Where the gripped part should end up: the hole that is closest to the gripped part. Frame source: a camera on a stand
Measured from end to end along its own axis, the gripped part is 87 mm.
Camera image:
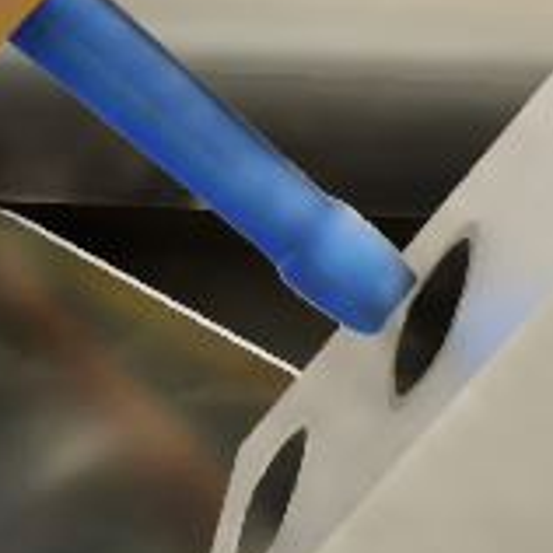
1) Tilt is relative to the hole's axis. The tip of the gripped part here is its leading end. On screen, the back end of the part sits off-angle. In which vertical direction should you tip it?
Down
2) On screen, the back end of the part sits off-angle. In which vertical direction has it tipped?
Up
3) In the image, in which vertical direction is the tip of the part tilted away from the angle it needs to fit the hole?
Down
